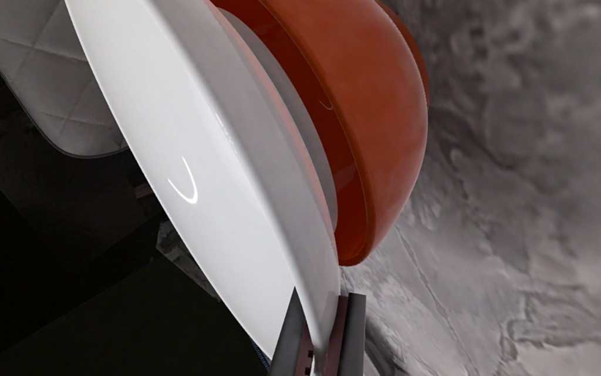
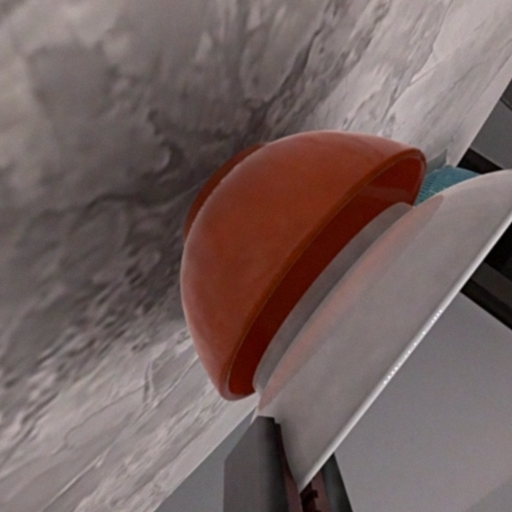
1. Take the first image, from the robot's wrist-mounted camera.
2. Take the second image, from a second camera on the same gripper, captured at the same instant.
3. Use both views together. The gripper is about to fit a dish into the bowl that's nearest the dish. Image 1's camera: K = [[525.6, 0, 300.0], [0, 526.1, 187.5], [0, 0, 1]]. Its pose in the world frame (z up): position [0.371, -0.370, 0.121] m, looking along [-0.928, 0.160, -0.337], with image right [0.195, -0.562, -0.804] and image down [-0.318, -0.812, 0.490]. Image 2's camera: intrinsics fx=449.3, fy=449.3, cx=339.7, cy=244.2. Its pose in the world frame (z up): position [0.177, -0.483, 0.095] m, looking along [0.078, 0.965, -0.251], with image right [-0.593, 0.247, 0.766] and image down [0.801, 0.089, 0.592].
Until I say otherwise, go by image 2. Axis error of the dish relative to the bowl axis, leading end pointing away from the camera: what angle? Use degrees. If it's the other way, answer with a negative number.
-1
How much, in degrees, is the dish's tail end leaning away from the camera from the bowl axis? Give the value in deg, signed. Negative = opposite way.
1
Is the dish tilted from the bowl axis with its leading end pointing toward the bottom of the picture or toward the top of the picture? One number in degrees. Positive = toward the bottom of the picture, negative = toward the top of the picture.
0
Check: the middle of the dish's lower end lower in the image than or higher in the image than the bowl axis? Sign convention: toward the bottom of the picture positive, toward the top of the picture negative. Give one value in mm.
4.9
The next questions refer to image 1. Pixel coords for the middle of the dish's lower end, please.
[258, 133]
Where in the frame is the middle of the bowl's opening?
[263, 129]
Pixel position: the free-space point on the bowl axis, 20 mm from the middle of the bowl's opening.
[215, 156]
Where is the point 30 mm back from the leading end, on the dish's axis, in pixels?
[181, 173]
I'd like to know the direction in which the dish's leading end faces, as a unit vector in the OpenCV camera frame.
[0.81, -0.48, 0.34]
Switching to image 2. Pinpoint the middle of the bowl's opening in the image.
[336, 280]
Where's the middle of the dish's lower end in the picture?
[335, 296]
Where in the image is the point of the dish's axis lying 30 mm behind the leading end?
[398, 348]
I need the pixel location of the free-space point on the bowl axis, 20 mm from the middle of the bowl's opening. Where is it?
[377, 313]
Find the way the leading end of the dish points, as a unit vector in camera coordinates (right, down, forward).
[-0.76, -0.60, 0.24]
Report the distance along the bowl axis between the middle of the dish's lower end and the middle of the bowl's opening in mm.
4.0 mm
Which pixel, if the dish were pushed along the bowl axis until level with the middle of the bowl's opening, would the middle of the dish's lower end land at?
[327, 290]
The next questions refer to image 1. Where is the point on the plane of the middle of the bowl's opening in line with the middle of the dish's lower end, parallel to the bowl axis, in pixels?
[268, 127]
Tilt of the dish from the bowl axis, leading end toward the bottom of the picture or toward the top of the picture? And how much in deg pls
down, 1 degree
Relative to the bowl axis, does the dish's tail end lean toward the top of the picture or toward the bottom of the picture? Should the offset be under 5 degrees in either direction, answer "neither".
neither
